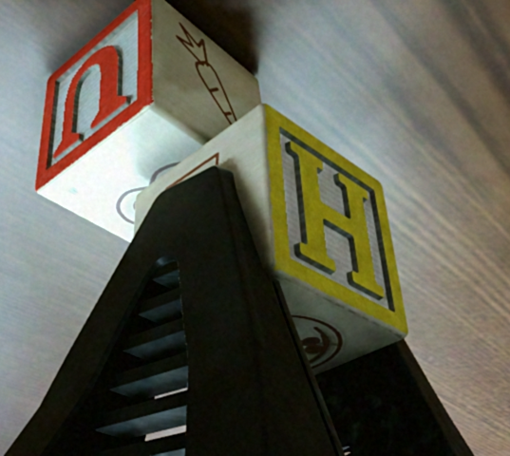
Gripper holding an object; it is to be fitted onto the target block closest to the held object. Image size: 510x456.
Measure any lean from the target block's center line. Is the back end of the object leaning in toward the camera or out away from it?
away
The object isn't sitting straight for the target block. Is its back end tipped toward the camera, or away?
Away
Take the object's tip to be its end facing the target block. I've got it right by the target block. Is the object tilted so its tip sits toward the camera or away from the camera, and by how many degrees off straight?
Tip toward the camera, 3°
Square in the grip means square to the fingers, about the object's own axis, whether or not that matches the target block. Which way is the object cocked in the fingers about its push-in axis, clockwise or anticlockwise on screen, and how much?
anticlockwise, 5°
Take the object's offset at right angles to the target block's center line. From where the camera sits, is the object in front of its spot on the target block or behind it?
in front
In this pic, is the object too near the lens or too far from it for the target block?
Too near
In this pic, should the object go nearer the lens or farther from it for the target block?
Farther
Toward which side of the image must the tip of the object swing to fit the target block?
Left
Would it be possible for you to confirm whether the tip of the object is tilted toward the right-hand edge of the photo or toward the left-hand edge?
It is tilted toward the right-hand edge.
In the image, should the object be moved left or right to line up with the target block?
Left
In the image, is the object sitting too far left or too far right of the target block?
Right
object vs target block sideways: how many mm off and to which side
17.6 mm, right
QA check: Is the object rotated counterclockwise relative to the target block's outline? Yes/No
Yes
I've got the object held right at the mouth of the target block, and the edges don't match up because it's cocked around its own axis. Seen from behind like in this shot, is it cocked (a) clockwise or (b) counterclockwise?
b
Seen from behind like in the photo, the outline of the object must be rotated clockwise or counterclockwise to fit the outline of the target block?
clockwise
